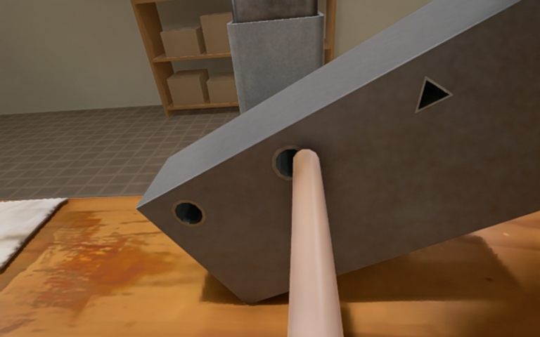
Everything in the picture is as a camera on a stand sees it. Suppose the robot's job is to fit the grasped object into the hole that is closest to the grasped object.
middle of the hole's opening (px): [291, 163]
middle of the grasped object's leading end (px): [305, 160]
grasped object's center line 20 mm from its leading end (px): [307, 195]
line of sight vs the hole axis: 33 degrees
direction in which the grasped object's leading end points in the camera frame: [0.09, -0.49, 0.87]
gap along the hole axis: 2.7 mm
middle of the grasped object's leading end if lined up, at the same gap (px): [291, 167]
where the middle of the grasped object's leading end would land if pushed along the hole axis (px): [305, 156]

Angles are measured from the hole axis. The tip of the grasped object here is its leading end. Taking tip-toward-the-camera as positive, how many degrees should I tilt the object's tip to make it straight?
4 degrees

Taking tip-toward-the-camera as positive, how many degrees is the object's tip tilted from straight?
-4 degrees

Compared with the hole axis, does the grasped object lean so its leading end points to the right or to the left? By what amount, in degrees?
3 degrees right

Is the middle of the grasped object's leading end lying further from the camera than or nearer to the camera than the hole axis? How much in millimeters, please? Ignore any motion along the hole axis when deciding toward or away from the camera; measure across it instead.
2.3 mm nearer

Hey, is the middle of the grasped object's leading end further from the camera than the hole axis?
no
